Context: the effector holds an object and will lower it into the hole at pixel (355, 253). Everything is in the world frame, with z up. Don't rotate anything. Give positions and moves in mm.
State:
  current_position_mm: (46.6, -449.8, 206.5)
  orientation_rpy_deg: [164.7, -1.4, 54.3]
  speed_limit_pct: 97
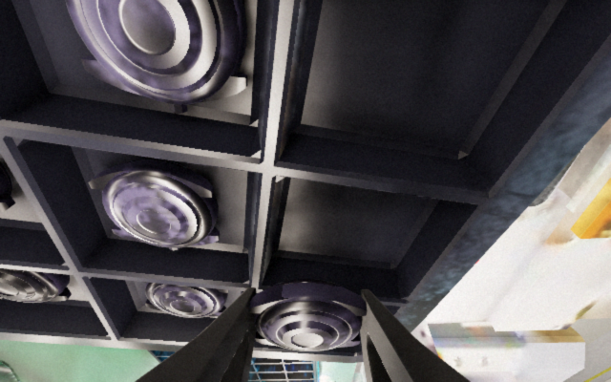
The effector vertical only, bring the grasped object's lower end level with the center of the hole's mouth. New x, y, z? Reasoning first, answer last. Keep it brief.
Now at (46.6, -449.8, 206.5)
Move by (0.0, 0.0, -10.0)
x: 46.6 + 0.0 = 46.6
y: -449.8 + 0.0 = -449.8
z: 206.5 - 10.0 = 196.5
So: (46.6, -449.8, 196.5)
